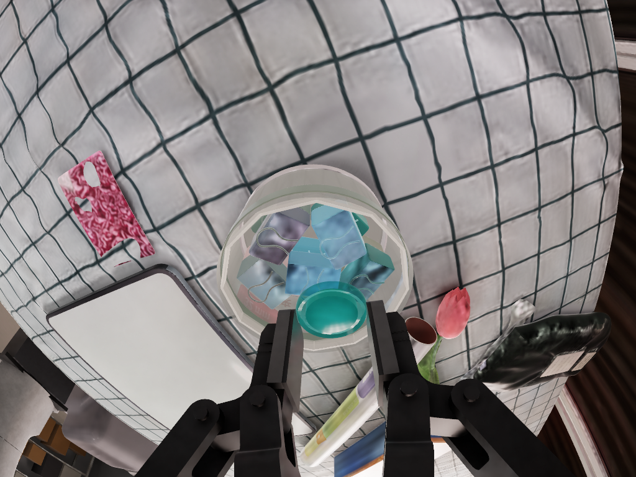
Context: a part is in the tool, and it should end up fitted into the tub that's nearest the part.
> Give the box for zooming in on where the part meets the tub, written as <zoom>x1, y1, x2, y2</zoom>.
<zoom>130, 60, 520, 450</zoom>
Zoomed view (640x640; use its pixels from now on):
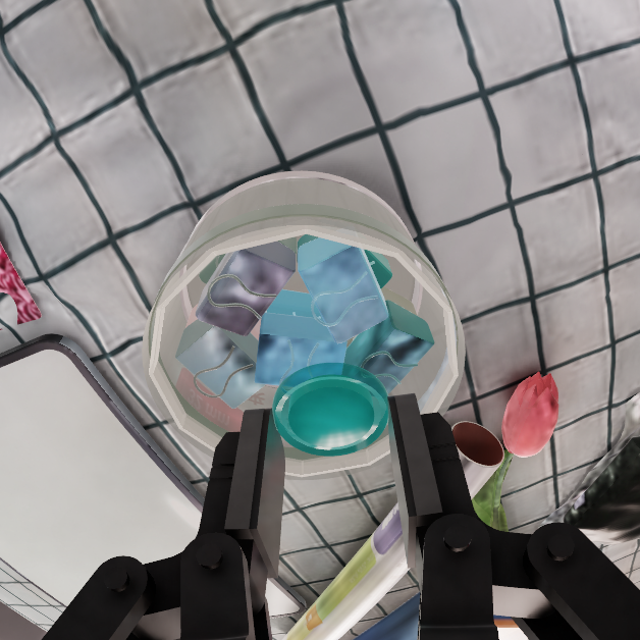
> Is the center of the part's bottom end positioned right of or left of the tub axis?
right
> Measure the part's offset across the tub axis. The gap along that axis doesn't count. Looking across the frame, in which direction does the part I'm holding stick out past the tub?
To the right.
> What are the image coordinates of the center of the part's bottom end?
(330, 404)
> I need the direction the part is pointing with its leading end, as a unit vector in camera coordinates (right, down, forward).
[0.01, -0.51, 0.86]
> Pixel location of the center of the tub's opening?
(303, 377)
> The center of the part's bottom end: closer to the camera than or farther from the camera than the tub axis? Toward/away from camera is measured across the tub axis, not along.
closer
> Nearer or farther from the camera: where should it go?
farther
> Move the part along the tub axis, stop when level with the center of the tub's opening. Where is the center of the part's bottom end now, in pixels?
(327, 351)
